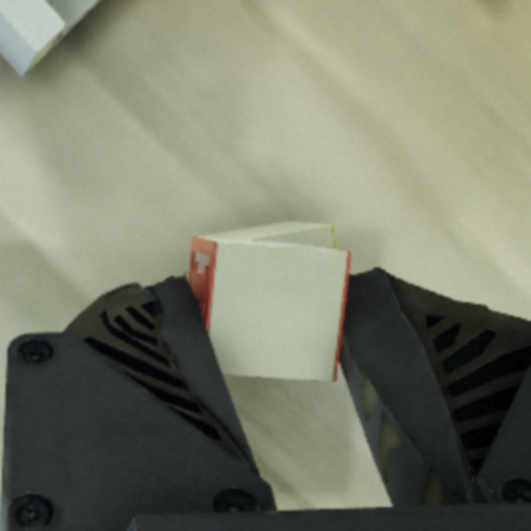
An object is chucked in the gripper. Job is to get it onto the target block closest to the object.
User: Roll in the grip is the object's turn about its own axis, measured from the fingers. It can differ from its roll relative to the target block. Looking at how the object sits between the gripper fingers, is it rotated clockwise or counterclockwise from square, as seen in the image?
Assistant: Clockwise
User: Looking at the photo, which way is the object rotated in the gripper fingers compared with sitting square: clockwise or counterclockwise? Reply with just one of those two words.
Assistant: clockwise
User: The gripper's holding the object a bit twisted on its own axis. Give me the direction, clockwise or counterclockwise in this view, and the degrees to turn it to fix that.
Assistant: Counterclockwise, 5°
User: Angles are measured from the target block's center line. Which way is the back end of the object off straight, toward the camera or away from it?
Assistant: Toward the camera, by 6°.
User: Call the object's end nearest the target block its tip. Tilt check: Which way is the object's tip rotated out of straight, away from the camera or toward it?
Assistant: The tip is rotated 6° away from the camera.
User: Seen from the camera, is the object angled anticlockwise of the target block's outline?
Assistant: No
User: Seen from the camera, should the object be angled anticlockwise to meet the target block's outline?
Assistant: Yes
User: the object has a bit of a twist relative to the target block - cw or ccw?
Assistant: cw
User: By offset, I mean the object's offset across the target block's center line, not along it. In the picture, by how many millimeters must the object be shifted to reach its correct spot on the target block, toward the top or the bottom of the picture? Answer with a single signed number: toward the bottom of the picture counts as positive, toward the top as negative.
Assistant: -5.1 mm
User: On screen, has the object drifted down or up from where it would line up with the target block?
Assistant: Down
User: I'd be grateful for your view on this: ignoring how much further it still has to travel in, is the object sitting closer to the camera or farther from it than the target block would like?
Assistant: closer
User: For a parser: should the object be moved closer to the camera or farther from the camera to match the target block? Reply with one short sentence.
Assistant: It should be moved farther from the camera.
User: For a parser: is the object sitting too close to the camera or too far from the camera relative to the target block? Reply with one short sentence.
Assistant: It is too close to the camera.
